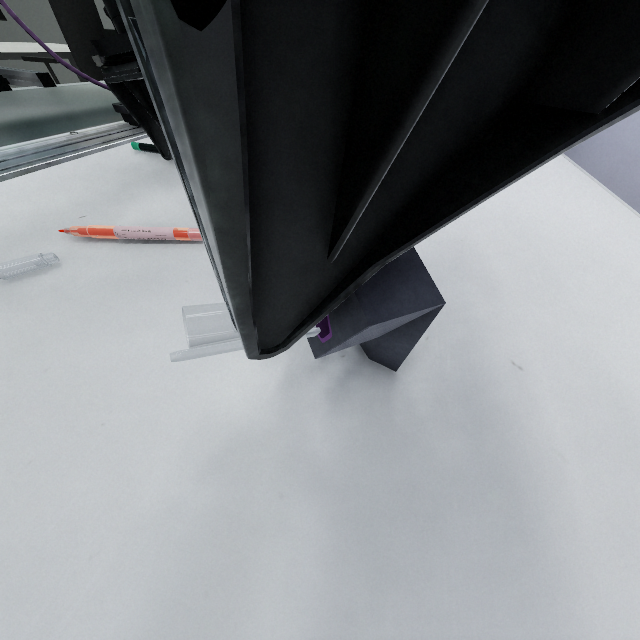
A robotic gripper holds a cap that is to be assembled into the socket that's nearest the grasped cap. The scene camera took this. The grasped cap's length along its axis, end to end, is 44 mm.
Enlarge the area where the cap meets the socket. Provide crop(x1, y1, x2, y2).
crop(140, 220, 370, 450)
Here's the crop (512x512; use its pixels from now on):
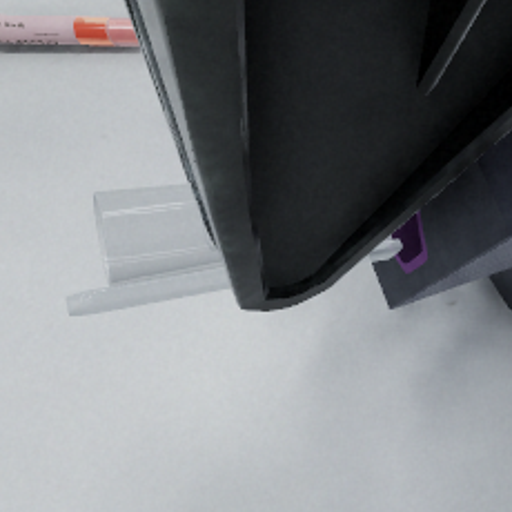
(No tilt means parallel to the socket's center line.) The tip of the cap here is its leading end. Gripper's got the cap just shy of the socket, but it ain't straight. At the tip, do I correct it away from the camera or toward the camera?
Toward
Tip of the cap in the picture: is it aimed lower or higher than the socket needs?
lower
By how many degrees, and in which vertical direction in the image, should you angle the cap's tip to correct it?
4° up
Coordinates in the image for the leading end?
(380, 211)
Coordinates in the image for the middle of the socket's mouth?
(393, 208)
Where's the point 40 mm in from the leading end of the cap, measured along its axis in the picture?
(99, 254)
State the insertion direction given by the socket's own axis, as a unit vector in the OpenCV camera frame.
[0.83, -0.20, 0.52]
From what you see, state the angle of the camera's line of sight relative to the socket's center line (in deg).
59°
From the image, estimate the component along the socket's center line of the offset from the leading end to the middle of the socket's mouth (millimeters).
2.0 mm
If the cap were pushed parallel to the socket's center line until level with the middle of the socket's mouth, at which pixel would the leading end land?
(390, 209)
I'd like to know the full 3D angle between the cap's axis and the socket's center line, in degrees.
4°
